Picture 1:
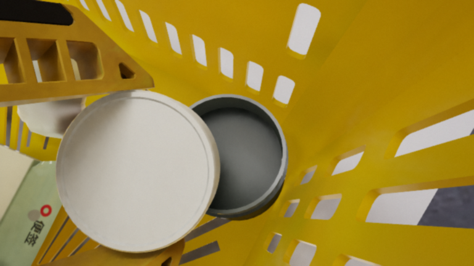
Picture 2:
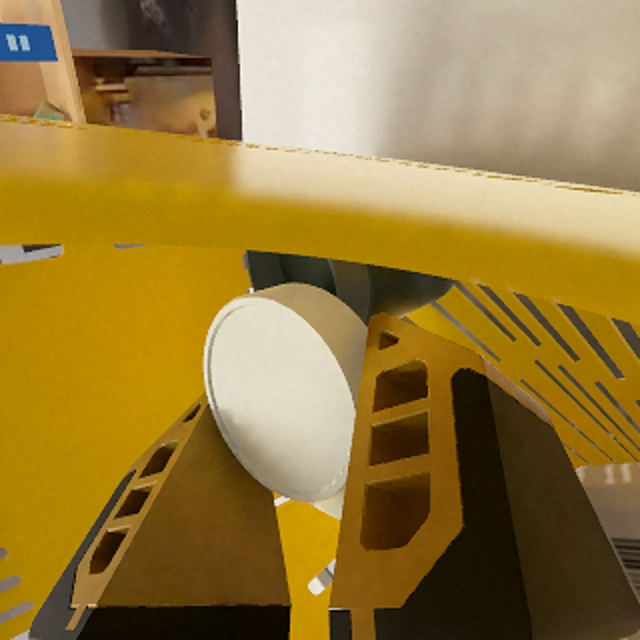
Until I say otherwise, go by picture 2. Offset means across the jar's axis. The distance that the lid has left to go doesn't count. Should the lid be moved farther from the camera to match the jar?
Yes

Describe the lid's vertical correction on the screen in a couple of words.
Move it up

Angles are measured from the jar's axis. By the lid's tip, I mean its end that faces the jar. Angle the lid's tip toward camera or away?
toward
